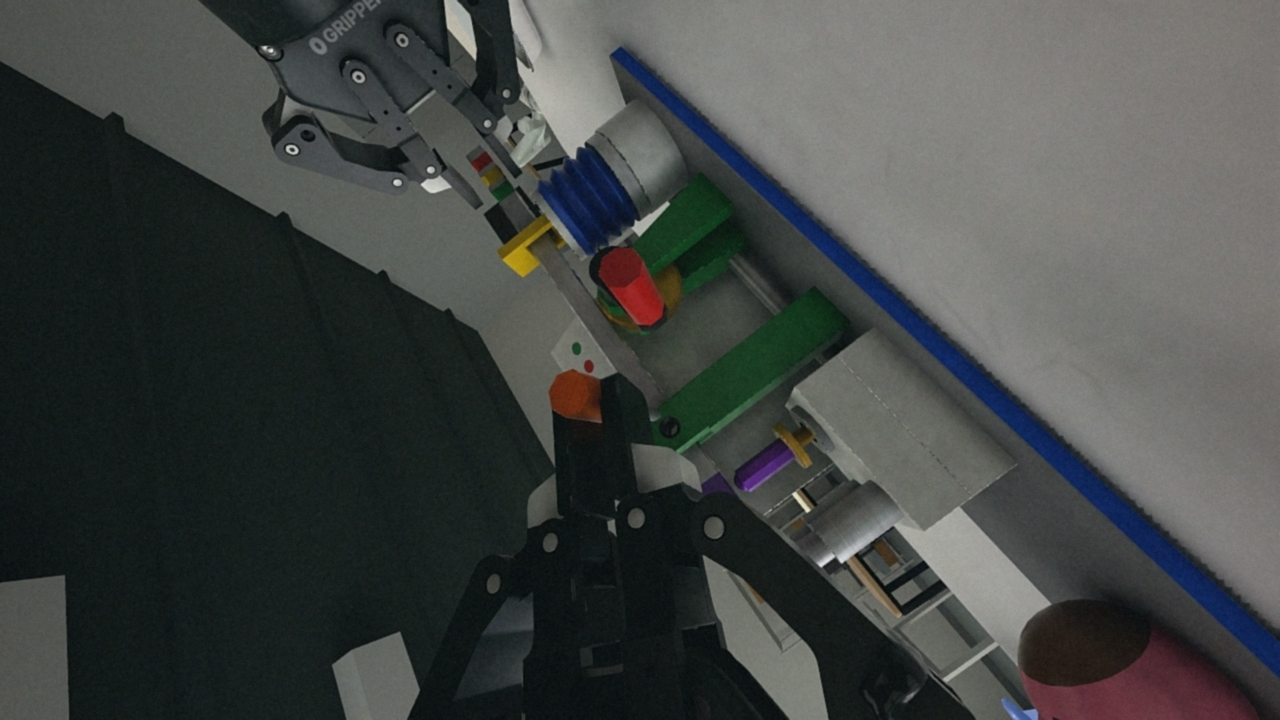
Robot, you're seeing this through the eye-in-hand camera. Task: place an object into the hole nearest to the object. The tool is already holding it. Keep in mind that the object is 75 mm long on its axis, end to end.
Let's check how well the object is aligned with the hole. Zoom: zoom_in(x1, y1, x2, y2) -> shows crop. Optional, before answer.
zoom_in(610, 370, 710, 470)
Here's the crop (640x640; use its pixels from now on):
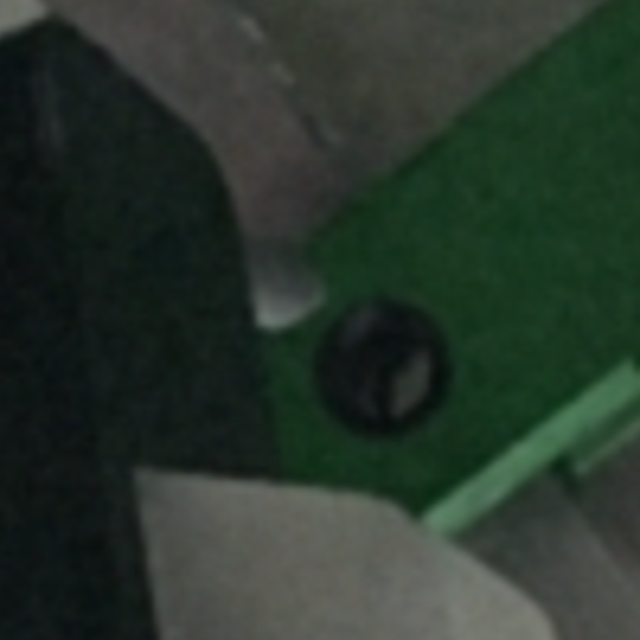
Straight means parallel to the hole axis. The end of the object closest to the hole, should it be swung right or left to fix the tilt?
It should be swung left.
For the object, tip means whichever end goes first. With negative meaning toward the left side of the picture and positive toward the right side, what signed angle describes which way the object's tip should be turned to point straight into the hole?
-9°
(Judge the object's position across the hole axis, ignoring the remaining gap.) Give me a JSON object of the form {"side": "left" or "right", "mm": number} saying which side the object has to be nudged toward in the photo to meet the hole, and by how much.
{"side": "right", "mm": 2}
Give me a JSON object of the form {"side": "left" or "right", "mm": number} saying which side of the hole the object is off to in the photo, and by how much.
{"side": "left", "mm": 2}
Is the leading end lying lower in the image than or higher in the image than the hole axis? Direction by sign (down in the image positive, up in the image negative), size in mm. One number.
-4
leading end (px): (305, 290)
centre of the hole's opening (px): (381, 368)
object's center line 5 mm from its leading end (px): (280, 284)
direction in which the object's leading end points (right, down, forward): [0.38, 0.20, 0.90]
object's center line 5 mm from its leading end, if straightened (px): (291, 281)
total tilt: 9 deg
